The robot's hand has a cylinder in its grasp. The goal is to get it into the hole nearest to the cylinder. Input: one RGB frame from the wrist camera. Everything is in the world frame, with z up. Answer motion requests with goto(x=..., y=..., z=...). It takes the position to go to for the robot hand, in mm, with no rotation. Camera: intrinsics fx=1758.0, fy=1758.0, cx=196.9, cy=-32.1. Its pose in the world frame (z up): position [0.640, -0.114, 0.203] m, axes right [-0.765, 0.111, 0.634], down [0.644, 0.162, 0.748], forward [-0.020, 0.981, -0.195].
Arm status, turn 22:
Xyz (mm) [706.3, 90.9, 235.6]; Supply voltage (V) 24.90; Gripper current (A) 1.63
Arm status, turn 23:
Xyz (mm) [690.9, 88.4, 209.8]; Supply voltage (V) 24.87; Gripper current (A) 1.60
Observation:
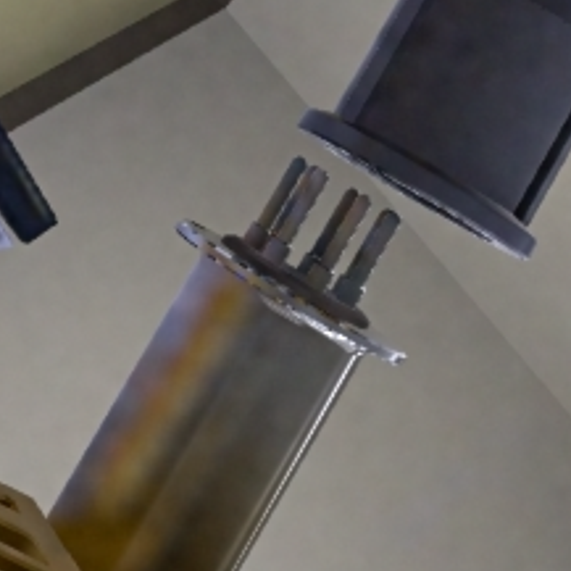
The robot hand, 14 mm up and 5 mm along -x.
goto(x=685.9, y=88.4, z=223.8)
